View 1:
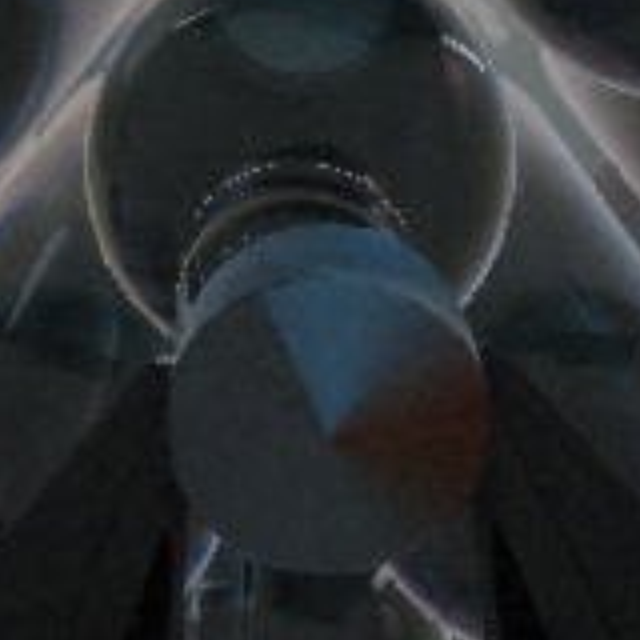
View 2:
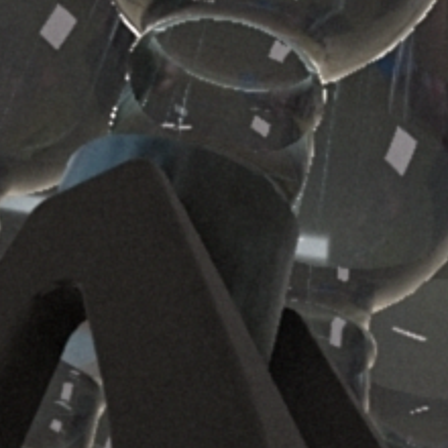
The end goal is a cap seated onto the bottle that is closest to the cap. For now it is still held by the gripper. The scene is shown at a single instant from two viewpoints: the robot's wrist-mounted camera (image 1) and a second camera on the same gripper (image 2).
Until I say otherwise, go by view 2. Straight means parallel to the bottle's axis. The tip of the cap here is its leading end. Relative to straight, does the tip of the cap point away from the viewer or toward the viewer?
toward
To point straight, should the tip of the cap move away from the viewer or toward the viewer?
away
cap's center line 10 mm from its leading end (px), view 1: [327, 403]
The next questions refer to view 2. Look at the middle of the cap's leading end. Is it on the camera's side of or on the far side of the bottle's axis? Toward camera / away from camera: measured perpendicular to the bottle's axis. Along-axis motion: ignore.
camera's side
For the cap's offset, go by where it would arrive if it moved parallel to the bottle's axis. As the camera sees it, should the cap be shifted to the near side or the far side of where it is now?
the far side
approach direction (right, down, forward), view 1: [-0.02, -0.23, 0.97]
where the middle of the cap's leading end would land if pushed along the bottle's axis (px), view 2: [188, 179]
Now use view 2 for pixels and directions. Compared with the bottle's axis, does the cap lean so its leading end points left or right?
right
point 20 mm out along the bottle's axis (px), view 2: [159, 351]
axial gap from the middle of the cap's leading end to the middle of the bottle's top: 4.0 mm
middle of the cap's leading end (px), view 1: [326, 362]
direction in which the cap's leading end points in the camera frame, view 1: [-0.02, -0.14, 0.99]
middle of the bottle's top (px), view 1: [296, 341]
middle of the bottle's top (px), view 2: [198, 193]
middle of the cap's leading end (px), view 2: [181, 207]
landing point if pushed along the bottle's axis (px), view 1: [325, 344]
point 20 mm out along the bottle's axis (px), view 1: [294, 442]
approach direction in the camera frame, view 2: [0.20, -0.69, 0.69]
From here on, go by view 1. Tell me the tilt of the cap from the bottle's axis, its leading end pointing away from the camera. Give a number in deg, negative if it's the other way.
+5.3
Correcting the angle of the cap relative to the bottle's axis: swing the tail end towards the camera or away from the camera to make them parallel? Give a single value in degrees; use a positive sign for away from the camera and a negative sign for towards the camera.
+5.3
